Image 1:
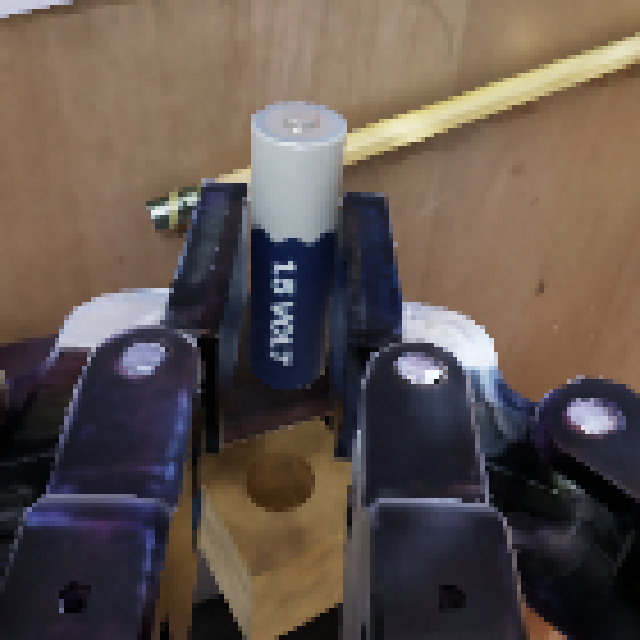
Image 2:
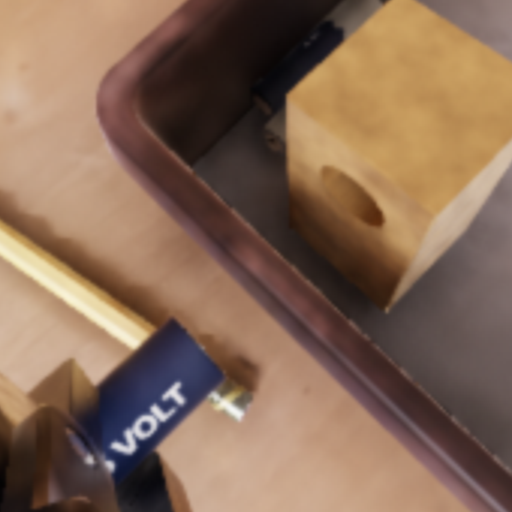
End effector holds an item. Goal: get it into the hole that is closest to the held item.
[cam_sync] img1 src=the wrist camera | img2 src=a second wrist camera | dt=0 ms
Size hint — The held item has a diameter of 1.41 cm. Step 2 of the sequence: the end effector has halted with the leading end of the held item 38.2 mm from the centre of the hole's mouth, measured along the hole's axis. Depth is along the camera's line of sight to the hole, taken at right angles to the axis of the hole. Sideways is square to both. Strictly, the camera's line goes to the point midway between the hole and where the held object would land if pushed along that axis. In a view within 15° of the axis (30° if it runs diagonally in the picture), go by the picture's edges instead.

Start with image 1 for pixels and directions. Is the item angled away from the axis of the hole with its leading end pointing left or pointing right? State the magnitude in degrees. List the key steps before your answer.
Leading end at [287, 362]
50 mm back along its center line: [300, 117]
If it were straight, that would be at [298, 123]
The difference has a component of 1.7 px right
At about 6.88 px/mm, that's 1.7 / 6.88 = 0.2 mm
Its rear end leans asin(0.2 / 50) = 0° that way
Final answer: 0 degrees

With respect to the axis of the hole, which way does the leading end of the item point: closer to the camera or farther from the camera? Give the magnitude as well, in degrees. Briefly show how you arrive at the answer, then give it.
If it were straight, the item would be seen about 43° from end-on
It's seen about 46° from end-on
Its rear end leans 46 - 43 = 3° farther from the camera, so its leading end points closer to the camera
Final answer: closer, 3 degrees
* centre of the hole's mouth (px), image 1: [280, 481]
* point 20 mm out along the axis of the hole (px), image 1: [283, 420]
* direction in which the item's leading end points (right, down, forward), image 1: [-0.11, 0.81, 0.57]
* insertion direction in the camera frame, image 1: [-0.11, 0.79, 0.60]
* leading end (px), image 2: [200, 345]
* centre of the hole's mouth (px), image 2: [351, 196]
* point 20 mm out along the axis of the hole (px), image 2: [274, 272]
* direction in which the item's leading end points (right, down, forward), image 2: [0.74, -0.66, 0.14]
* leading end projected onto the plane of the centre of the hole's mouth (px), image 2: [354, 195]
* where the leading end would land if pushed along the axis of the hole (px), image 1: [281, 487]
